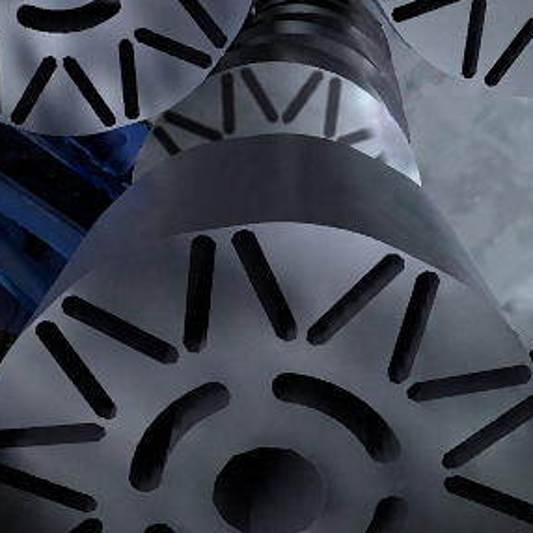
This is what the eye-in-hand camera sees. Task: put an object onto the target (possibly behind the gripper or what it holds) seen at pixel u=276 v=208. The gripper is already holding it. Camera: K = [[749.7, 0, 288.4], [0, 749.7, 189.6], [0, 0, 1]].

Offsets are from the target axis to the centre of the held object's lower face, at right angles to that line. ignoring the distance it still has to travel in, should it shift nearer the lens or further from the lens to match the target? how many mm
nearer the lens, 3 mm

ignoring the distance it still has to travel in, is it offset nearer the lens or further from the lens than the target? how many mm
further from the lens, 3 mm

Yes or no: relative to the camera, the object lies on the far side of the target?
Yes
